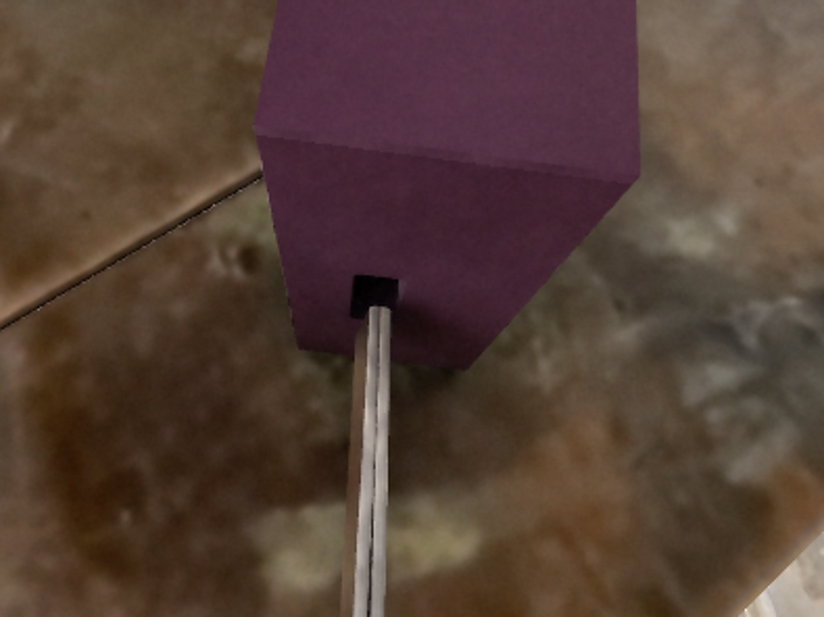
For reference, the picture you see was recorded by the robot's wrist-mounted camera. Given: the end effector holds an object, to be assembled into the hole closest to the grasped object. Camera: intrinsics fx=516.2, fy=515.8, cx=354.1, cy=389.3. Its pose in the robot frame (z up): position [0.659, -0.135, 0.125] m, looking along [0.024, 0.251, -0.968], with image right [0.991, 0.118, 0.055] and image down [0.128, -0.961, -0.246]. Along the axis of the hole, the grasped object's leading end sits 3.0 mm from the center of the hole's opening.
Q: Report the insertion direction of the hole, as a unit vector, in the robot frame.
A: [0.00, 1.00, 0.00]

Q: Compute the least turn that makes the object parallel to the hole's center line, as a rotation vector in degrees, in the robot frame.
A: [1, 0, -4]

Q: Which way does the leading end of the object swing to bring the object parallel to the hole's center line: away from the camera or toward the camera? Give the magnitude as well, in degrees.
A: 1° toward

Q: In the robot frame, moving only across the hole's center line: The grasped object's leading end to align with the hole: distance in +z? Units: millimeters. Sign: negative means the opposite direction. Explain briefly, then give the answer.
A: Move right ≈ 0.2 mm, along [1.00, 0.00, 0.04]
Move away from the camera ≈ -2.5 mm, along [0.04, 0.00, -1.00]
z: 0.2 × 0.04 + -2.5 × -1.0 = 2.5 mm
Answer: +2.5

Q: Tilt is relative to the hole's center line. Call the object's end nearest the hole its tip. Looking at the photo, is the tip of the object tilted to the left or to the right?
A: To the left.

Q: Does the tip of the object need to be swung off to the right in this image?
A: Yes.

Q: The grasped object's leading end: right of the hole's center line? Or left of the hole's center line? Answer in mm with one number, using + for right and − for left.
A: -0.2

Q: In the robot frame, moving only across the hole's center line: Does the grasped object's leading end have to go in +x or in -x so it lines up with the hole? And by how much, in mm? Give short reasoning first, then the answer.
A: Move right ≈ 0.2 mm, along [1.00, 0.00, 0.04]
Move away from the camera ≈ -2.5 mm, along [0.04, 0.00, -1.00]
x: 0.2 × 1.0 + -2.5 × 0.04 = 0.1 mm
Answer: 0.1 mm +x

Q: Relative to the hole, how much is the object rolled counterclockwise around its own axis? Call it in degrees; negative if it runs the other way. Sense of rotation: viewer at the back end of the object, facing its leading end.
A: -8

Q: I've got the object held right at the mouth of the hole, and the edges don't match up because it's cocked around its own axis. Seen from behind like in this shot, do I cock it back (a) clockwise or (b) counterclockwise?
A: b

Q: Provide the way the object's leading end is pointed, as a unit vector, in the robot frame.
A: [-0.07, 1.00, -0.02]

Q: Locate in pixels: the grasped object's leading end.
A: x=372, y=321

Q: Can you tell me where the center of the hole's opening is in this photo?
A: x=375, y=301

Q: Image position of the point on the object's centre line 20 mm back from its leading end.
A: x=368, y=422

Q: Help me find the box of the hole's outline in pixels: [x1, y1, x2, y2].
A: [349, 273, 407, 324]

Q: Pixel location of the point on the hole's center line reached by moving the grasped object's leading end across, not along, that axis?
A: x=373, y=316

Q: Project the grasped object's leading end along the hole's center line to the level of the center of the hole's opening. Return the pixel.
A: x=374, y=306
